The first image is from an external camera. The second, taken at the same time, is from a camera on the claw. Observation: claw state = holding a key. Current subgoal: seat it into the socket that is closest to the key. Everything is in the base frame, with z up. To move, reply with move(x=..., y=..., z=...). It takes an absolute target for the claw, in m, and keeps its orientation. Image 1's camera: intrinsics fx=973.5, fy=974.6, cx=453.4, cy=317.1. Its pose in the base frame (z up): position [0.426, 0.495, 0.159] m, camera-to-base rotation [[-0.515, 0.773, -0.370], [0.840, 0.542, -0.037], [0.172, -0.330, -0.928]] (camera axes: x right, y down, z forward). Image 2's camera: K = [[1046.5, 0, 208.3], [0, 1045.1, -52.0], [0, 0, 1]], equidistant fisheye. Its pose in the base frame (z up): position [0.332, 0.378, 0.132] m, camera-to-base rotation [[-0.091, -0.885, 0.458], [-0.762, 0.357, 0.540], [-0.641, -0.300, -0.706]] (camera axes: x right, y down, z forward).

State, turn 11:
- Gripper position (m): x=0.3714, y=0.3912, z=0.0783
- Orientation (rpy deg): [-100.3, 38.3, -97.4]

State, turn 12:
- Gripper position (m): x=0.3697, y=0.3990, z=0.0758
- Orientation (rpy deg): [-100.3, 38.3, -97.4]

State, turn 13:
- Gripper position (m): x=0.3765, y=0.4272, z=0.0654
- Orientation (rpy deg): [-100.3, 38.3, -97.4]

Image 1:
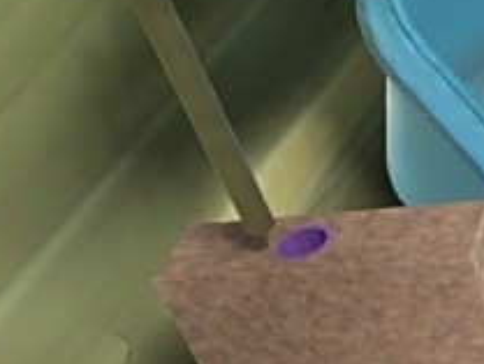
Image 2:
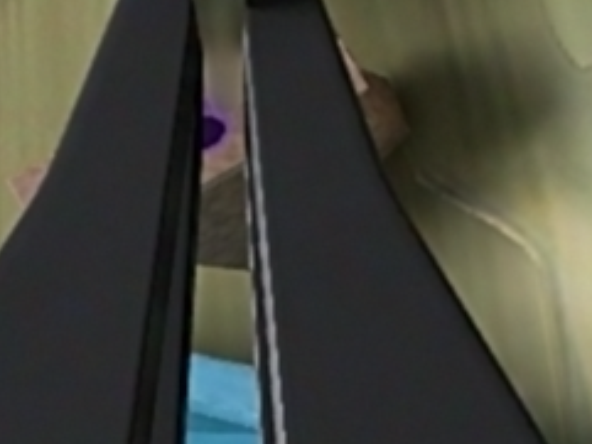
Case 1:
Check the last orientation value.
[-100.3, 38.3, -97.4]
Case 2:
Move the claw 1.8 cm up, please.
move(x=0.3765, y=0.4272, z=0.0834)
